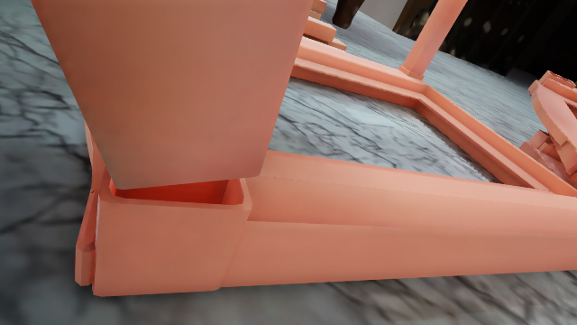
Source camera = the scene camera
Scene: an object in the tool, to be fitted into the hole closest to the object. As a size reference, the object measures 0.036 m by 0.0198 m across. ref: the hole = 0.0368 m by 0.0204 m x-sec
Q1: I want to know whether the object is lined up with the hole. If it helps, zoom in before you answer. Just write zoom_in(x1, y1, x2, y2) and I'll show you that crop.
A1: zoom_in(0, 0, 290, 290)
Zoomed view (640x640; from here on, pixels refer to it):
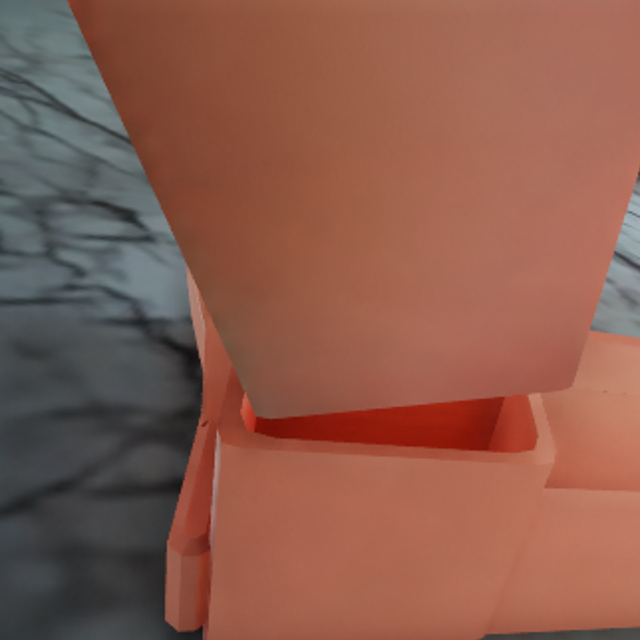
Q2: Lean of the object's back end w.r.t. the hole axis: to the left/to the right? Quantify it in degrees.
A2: 8.5 deg left
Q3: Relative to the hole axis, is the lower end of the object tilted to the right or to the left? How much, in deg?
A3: 8.5 deg right
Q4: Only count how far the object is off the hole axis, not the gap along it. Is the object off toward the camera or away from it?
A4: toward
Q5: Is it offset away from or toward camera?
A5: Toward
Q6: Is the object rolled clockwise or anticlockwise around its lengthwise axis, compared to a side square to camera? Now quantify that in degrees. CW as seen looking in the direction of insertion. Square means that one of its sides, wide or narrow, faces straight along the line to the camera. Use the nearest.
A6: 2.6 deg anticlockwise
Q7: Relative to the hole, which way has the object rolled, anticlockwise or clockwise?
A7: Anticlockwise
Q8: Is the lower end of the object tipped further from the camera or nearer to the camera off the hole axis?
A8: Further
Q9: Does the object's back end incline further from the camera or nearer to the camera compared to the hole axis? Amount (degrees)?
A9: 23.3 deg nearer
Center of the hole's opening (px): (400, 394)
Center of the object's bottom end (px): (417, 332)
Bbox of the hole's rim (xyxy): [241, 337, 536, 453]
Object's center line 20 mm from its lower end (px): (412, 219)
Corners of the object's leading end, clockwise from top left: (255, 274), (549, 263), (577, 389), (250, 421)
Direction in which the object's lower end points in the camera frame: [-0.23, 0.53, 0.82]
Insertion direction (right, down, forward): [-0.35, 0.79, 0.51]
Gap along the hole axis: 0.0126 m
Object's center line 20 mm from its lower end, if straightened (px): (453, 181)
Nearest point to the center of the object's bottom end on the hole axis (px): (418, 317)
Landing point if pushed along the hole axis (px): (399, 410)
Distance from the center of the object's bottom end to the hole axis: 0.0034 m
